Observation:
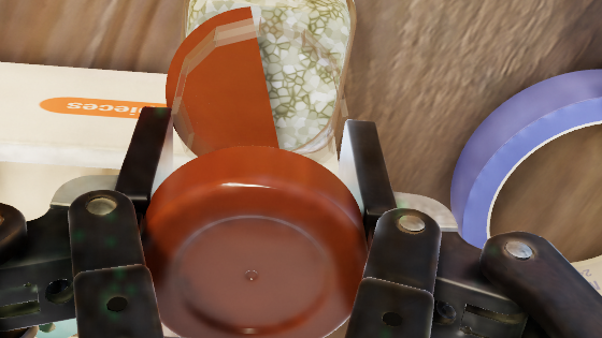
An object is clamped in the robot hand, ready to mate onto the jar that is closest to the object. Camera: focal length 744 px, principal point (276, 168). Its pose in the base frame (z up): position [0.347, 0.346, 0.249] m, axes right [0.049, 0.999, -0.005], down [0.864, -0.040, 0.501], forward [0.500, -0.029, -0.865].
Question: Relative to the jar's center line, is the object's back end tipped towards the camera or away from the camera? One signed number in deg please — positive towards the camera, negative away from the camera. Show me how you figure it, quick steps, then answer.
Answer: If it were straight, the object would be seen about 35° from end-on
It's seen about 39° from end-on
Its back end leans 39 - 35 = 4° away from the camera, so its leading end points towards the camera
=> -4

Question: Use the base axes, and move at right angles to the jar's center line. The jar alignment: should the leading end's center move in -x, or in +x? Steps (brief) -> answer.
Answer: Move right ≈ -0.2 mm, along [0.11, 0.99, 0.00]
Move away from the camera ≈ -15.6 mm, along [0.99, -0.11, 0.00]
x: -0.2 × 0.11 + -15.6 × 0.99 = -15.5 mm
=> -x

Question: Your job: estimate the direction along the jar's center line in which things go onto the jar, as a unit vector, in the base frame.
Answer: [0.00, 0.00, -1.00]

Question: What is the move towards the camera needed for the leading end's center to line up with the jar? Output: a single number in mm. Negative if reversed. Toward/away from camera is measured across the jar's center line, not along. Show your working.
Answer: Leading end at (253, 237), jar at (259, 115)
Gap along the axis ≈ 24.4 mm
Pushed straight on, it lands at (256, 176)
Its miss has a component of 61.0 px away from the camera
Scale that way ≈ 3.9 px/mm
Offset = 61.0 / 3.9 = 15.6 mm
=> 15.6

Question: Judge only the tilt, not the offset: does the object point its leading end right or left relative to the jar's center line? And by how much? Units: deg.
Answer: 0°

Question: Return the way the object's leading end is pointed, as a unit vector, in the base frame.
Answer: [-0.07, 0.00, -1.00]
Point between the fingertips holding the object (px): (256, 143)
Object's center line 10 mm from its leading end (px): (251, 271)
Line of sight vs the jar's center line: 26°
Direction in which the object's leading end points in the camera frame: [0.00, -0.56, 0.83]
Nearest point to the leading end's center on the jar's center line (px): (255, 171)
